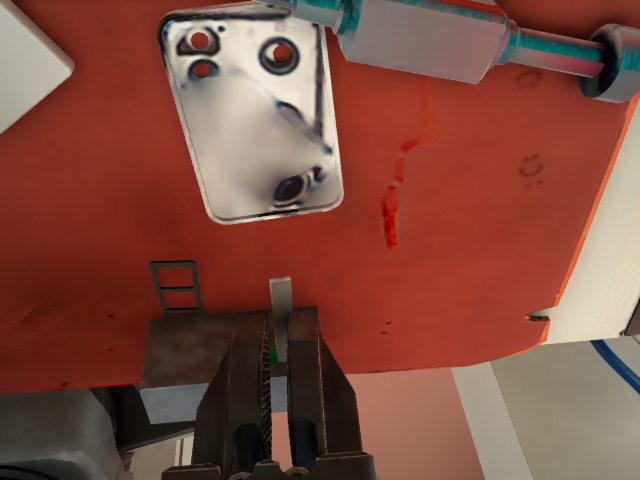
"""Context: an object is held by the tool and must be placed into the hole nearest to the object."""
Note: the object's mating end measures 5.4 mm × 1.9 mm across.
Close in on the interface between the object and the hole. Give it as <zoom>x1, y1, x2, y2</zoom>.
<zoom>200, 280, 340, 420</zoom>
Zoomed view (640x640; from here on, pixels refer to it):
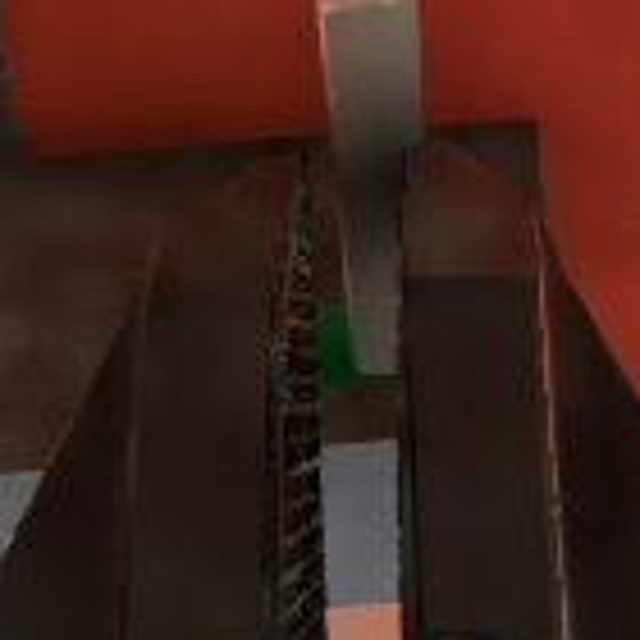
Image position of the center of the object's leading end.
(397, 373)
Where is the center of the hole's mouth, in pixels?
(336, 346)
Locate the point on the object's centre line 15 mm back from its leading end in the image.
(386, 198)
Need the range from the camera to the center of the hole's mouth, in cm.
20.2 cm
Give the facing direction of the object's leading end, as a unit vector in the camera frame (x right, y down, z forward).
[0.02, 0.85, 0.52]
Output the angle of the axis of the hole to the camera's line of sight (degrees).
38.8
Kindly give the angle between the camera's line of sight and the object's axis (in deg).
47.5
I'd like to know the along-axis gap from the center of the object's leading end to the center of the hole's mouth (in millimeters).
2.5
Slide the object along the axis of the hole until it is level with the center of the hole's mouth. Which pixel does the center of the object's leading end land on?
(399, 395)
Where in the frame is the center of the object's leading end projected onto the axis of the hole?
(334, 323)
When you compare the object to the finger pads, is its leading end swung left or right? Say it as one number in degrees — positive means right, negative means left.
-0.7
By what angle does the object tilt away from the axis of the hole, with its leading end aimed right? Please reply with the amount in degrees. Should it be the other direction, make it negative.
-1.0
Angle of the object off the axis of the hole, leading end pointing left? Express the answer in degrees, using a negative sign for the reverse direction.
1.0
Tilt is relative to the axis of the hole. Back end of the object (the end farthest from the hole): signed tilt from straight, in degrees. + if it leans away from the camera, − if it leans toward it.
9.4°
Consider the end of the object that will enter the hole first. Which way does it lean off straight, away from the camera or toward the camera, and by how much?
Toward the camera, 9.4°
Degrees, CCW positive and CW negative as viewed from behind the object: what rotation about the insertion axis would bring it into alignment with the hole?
-12.9°
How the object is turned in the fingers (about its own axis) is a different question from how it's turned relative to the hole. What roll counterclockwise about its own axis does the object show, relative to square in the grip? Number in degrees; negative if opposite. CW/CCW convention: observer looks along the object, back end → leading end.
14.2
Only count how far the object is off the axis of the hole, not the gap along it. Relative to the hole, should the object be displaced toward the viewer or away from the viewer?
Away from the viewer
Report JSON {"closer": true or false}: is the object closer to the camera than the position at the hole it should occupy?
{"closer": true}
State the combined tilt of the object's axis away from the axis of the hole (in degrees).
9.4
